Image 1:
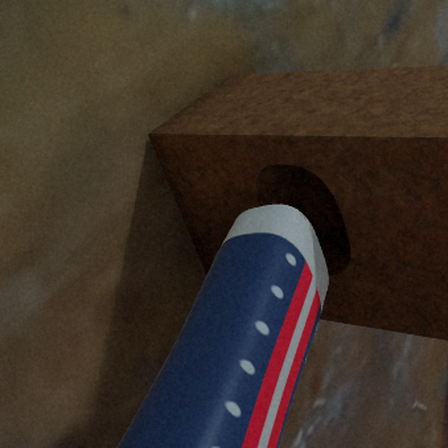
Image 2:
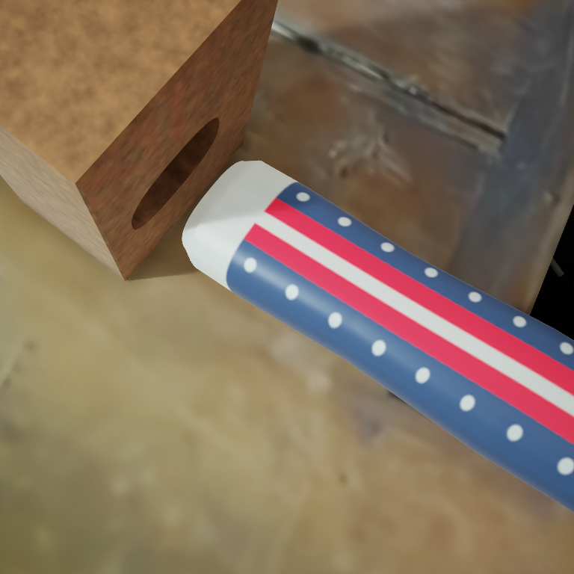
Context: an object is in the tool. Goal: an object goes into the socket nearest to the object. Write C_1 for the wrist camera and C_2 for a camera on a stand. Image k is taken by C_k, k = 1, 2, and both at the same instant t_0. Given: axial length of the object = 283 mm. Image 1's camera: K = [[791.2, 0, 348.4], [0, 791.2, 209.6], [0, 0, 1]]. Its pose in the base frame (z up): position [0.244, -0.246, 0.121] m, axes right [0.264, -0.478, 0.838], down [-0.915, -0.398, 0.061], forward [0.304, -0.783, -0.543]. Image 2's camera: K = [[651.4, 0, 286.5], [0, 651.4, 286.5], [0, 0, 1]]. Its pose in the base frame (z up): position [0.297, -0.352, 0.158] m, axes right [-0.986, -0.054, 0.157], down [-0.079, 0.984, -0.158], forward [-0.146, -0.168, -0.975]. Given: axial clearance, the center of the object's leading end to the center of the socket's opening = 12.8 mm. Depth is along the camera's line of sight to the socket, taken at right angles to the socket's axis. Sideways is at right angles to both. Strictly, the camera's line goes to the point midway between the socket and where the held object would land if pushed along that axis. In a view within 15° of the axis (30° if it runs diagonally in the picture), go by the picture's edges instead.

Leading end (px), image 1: [286, 246]
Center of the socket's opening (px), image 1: [302, 221]
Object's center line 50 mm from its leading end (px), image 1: [228, 387]
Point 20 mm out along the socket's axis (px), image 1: [260, 265]
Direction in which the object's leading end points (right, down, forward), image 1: [0.17, -0.53, 0.83]
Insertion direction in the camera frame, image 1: [0.49, -0.54, 0.69]
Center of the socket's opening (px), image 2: [176, 174]
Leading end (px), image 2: [213, 205]
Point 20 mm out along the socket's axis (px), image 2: [238, 223]
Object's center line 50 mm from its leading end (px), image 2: [382, 311]
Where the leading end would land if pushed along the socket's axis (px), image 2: [173, 173]
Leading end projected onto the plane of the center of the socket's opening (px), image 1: [312, 218]
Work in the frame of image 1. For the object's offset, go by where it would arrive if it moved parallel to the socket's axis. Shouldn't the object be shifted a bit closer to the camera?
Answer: No
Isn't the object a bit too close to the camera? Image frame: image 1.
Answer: Yes
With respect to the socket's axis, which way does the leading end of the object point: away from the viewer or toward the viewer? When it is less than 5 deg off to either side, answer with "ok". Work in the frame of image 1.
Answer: Away
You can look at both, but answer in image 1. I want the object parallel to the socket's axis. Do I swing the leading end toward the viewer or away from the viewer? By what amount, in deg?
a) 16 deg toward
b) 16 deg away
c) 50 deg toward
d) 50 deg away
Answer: a
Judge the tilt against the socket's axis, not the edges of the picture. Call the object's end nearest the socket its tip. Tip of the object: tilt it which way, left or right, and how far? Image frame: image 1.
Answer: 13° to the right
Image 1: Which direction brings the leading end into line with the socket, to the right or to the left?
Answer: Left
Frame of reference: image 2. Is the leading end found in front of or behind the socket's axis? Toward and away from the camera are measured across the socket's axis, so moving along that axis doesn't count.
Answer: In front
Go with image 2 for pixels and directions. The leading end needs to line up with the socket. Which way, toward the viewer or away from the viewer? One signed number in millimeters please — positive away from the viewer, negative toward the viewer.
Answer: 3.7
